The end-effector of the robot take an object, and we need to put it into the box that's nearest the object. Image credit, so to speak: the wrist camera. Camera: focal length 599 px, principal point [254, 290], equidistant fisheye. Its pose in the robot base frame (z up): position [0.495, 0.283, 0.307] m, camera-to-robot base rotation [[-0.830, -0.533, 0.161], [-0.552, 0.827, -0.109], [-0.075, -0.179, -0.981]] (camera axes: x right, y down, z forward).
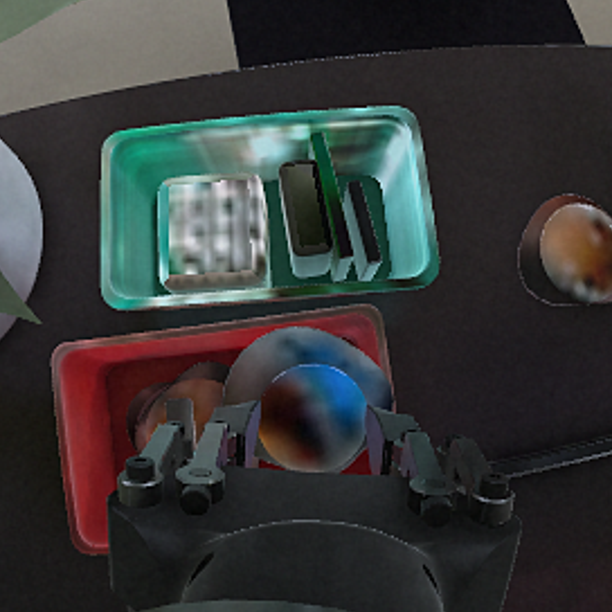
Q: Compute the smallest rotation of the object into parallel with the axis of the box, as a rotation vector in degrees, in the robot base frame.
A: [7, 3, 0]

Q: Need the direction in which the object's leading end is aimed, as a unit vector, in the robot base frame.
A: [0.06, -0.12, -0.99]

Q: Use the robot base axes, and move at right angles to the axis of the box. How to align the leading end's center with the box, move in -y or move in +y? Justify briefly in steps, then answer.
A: Move right ≈ -35.7 mm, along [-0.83, -0.55, 0.00]
Move down in the image ≈ 14.5 mm, along [-0.55, 0.83, 0.00]
y: -35.7 × -0.55 + 14.5 × 0.83 = 31.7 mm
Answer: +y

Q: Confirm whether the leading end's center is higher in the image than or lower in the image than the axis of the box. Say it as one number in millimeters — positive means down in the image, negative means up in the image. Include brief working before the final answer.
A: Leading end at [307, 401], box at [222, 436]
Gap along the axis ≈ 6.9 mm
Pushed straight in, it lands at [307, 401]
Its miss has a component of 34.6 px up in the image
Scale that way ≈ 2.39 px/mm
Offset = 34.6 / 2.39 = 14.5 mm
Answer: -14.5

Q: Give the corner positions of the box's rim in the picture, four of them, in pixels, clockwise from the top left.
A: [56, 350], [374, 310], [401, 517], [78, 547]

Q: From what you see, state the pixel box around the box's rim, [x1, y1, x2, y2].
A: [56, 310, 401, 547]

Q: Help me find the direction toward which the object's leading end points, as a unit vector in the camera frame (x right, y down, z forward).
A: [0.09, 0.05, 0.99]

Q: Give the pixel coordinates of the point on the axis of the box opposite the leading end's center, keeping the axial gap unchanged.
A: [219, 437]
